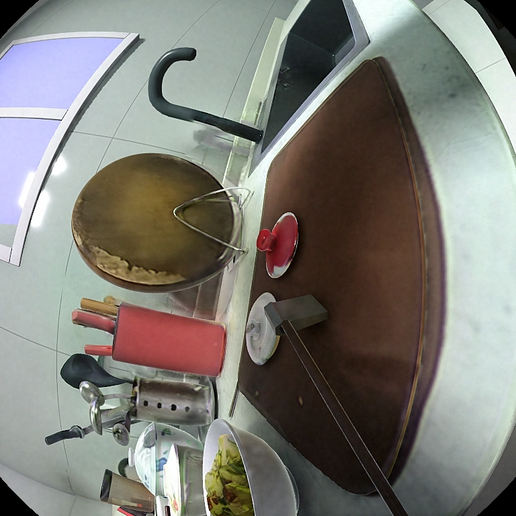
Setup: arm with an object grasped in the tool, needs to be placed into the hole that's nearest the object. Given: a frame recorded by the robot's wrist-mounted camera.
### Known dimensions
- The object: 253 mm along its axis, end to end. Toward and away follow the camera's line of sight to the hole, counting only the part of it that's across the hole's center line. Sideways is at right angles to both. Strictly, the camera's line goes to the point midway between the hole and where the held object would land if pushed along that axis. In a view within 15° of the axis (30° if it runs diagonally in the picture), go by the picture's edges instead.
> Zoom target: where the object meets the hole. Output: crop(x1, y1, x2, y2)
crop(240, 260, 340, 360)
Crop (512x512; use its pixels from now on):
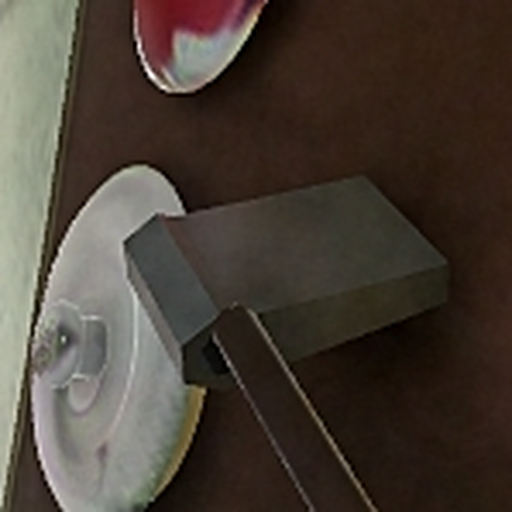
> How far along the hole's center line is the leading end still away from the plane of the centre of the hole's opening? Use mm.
1.6 mm
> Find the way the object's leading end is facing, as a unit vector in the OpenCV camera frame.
[-0.20, -0.29, 0.93]
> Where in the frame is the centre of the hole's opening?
[224, 354]
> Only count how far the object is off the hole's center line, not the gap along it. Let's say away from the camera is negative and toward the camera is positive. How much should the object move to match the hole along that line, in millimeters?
-6.9 mm
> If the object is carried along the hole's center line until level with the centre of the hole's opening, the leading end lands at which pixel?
[225, 310]
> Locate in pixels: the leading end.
[229, 317]
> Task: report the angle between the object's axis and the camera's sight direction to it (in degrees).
38°
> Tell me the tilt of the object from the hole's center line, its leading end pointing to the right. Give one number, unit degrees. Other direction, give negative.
+2
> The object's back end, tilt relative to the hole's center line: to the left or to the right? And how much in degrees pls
left, 2°
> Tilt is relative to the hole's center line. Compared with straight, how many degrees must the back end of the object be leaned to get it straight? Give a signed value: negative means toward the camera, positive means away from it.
+3°
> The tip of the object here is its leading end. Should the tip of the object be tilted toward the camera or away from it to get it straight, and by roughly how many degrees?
Toward the camera, 3°
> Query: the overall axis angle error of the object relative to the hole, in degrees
3°
